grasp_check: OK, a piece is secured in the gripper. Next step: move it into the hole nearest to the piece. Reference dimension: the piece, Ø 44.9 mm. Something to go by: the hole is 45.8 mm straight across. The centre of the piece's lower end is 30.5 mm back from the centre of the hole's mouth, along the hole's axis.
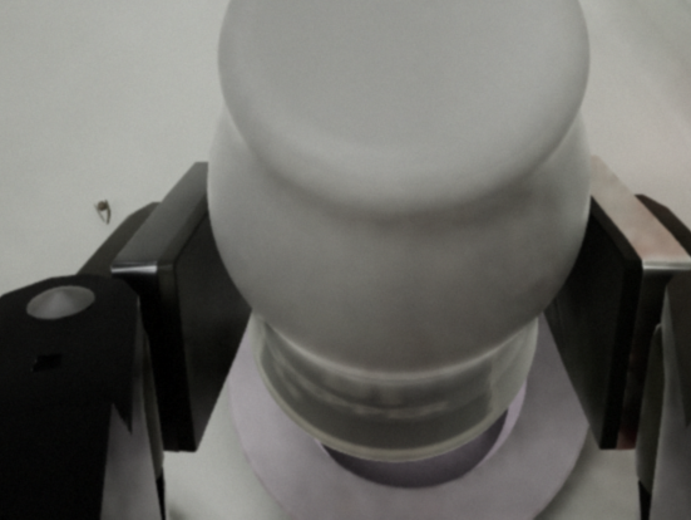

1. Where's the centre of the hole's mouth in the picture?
[407, 362]

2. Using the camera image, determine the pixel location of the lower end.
[391, 312]

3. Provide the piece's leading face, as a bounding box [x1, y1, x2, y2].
[249, 185, 535, 462]

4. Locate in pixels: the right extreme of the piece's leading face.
[535, 311]

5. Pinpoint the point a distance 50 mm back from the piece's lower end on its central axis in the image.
[397, 153]

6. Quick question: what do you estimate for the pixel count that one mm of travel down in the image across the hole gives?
5.2

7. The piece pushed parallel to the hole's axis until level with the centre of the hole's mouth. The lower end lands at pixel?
[392, 351]

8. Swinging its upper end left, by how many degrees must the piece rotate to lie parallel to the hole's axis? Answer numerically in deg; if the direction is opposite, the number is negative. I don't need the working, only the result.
1

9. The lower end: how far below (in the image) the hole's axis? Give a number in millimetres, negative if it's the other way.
-2.1

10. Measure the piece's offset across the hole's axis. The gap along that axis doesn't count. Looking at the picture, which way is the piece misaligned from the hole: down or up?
Up

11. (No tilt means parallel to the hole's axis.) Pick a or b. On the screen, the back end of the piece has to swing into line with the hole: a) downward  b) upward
a

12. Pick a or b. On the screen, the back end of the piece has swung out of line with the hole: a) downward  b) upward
b
